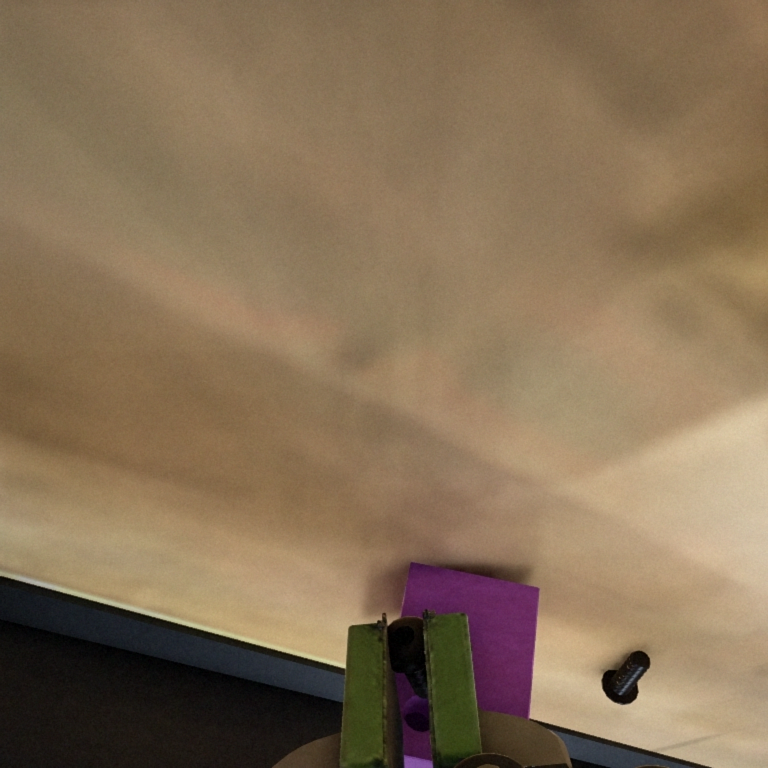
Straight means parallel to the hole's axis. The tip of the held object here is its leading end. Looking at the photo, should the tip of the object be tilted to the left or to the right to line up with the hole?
To the left.
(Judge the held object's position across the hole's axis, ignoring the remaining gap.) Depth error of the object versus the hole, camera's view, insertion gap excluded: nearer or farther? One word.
farther
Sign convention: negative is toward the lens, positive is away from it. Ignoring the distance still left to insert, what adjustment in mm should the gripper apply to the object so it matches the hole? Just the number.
-2
